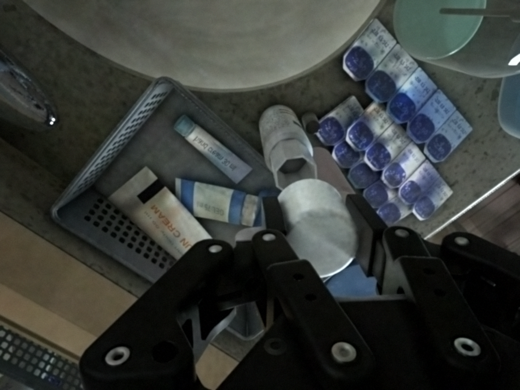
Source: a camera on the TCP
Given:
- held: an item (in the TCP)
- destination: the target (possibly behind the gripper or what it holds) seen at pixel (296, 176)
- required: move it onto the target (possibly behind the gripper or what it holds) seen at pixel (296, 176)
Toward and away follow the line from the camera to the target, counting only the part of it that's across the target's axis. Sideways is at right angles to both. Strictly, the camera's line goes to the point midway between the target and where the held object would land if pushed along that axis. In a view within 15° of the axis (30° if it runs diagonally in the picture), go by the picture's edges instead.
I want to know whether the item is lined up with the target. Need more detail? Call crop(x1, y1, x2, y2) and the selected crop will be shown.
crop(230, 120, 410, 300)
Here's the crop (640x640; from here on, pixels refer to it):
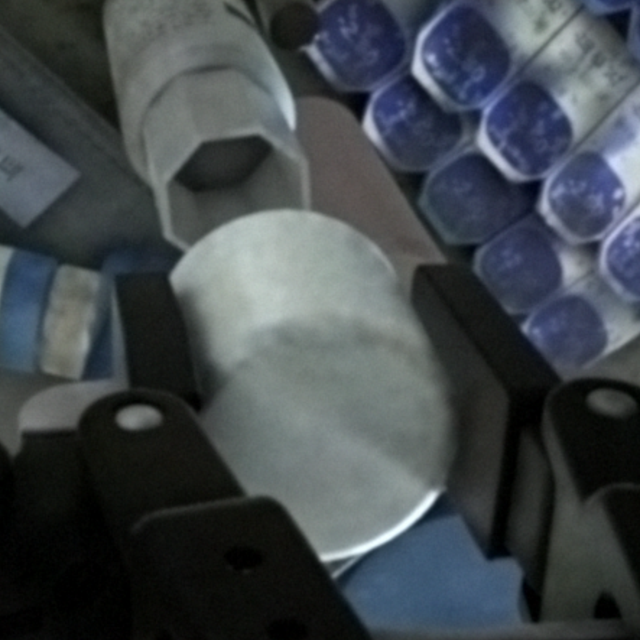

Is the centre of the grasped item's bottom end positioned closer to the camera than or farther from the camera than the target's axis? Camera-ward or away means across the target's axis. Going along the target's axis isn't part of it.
Closer

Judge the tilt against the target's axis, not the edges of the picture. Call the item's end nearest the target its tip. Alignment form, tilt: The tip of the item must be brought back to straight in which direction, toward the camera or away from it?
The tip must be brought back 4.3° toward the camera.

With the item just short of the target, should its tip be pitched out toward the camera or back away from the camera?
Out toward the camera
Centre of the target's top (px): (235, 199)
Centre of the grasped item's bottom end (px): (276, 320)
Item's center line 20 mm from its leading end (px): (301, 389)
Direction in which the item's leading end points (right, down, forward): [-0.04, -0.39, 0.92]
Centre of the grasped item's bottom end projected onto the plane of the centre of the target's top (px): (219, 163)
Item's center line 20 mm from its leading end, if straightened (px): (305, 398)
